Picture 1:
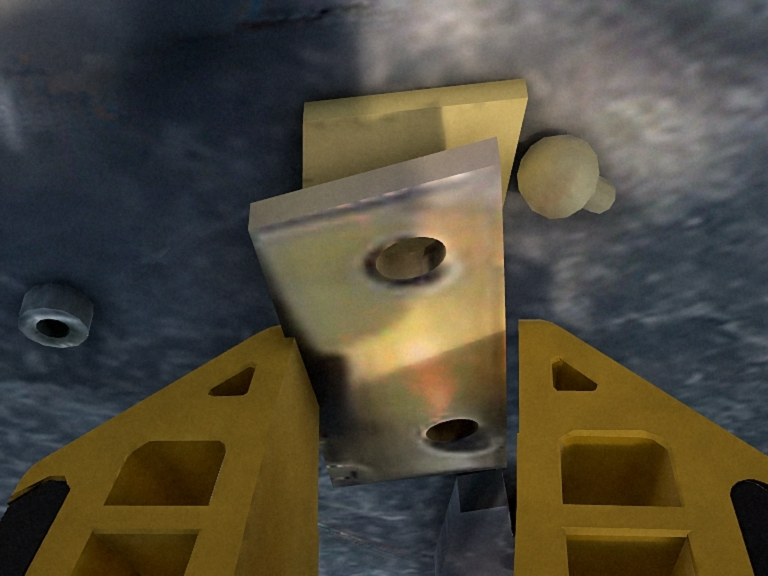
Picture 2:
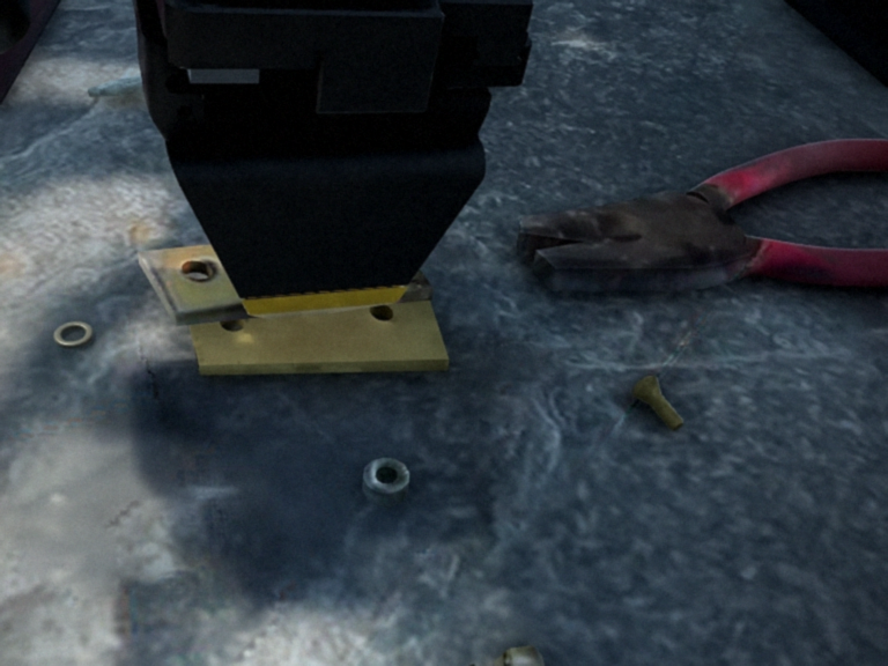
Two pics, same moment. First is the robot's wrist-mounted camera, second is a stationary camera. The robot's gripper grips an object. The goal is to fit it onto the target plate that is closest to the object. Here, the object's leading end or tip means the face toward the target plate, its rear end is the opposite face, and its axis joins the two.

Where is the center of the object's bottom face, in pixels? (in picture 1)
[397, 341]
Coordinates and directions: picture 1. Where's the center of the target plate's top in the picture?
[392, 280]
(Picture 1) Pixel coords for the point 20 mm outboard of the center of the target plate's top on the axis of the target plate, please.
[394, 398]
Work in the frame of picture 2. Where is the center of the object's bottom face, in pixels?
[286, 281]
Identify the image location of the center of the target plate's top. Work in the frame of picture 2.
[314, 327]
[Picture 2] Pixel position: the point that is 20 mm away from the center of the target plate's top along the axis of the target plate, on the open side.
[314, 267]
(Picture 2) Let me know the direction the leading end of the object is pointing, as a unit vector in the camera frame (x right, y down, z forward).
[-0.11, 0.75, 0.65]
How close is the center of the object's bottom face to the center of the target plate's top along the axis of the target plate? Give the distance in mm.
16 mm
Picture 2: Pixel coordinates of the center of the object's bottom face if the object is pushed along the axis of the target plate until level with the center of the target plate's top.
[287, 328]
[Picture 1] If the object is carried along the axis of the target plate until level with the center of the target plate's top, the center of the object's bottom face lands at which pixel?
[395, 248]
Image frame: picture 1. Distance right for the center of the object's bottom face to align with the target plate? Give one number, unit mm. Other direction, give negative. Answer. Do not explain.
-1
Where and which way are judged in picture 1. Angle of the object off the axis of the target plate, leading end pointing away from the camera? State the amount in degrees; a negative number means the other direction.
-1
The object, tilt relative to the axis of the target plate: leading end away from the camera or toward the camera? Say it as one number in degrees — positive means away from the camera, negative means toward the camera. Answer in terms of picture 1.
-1
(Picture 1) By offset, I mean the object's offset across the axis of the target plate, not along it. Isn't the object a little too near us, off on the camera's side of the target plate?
Yes
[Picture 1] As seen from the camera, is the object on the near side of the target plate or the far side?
near
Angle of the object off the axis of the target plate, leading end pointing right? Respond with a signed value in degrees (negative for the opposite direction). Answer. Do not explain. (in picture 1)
0
